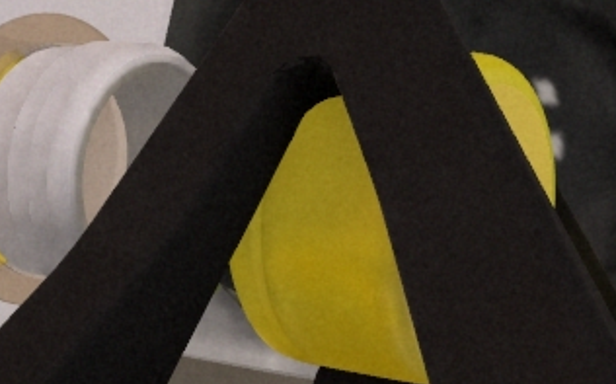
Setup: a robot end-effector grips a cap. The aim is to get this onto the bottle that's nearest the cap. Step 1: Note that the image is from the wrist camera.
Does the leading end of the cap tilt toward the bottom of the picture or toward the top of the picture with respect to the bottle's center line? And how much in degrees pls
1 degree up
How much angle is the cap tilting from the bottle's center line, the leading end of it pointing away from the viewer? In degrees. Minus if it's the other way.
1
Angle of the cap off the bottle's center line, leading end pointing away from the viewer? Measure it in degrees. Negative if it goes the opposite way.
1
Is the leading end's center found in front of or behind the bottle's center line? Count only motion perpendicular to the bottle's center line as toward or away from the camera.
Behind
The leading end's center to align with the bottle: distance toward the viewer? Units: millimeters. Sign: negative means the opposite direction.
2.5
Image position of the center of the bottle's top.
(156, 173)
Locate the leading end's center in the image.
(324, 198)
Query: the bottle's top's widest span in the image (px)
249
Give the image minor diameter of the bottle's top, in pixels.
162
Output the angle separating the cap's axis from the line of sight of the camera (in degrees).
56
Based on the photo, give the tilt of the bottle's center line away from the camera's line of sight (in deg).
49
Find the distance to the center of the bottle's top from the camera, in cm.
13.0 cm
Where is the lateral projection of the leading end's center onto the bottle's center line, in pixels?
(310, 193)
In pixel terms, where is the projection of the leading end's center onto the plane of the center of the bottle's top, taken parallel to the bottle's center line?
(171, 178)
